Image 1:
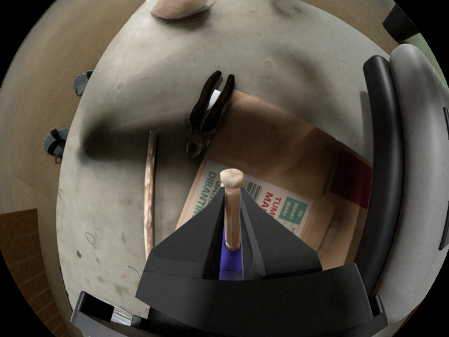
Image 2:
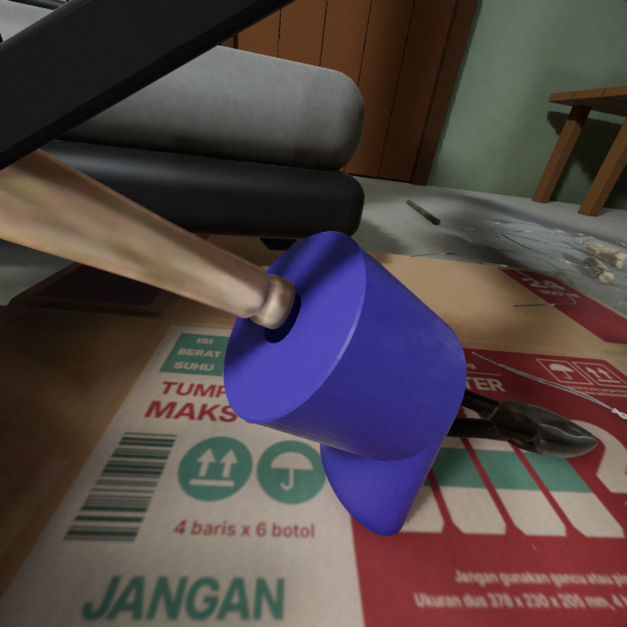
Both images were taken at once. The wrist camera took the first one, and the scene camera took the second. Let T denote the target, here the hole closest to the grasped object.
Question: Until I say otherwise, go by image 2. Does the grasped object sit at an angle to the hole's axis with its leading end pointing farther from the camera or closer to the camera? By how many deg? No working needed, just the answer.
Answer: 5° farther
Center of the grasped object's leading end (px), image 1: (232, 245)
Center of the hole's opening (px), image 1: (232, 244)
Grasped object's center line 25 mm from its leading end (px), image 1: (232, 229)
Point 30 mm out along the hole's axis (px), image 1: (235, 227)
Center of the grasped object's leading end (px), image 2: (279, 304)
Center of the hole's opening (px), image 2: (282, 317)
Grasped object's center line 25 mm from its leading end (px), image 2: (198, 270)
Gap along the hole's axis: 3.0 mm
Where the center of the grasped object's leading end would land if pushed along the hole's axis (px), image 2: (287, 309)
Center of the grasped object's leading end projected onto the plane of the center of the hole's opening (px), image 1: (232, 247)
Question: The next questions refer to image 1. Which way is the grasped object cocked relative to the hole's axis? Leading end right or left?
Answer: Right
